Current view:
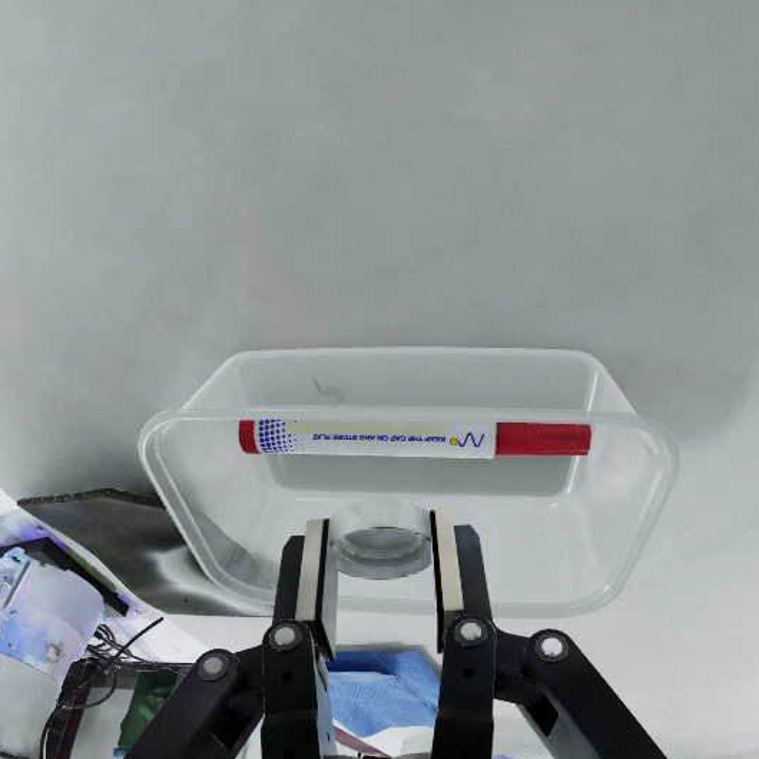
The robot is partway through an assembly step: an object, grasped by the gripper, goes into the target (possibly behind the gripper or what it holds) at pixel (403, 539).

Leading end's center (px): (380, 526)
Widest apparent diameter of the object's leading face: 107 px
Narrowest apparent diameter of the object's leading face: 56 px
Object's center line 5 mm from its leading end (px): (381, 541)
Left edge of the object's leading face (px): (327, 526)
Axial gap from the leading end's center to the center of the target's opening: 12.0 mm
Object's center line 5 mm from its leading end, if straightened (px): (379, 540)
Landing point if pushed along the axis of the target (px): (385, 495)
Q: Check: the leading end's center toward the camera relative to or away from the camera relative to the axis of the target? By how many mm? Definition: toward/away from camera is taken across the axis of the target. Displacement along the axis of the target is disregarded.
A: 22.2 mm toward
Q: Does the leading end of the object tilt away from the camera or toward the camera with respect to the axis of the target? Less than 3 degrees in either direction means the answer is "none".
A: Toward
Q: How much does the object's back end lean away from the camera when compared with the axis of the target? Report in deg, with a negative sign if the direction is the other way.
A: 4
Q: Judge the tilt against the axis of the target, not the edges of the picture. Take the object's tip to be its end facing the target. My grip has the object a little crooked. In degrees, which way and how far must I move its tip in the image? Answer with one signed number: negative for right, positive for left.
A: -8°
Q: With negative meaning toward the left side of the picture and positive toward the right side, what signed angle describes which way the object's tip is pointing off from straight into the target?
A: -8°
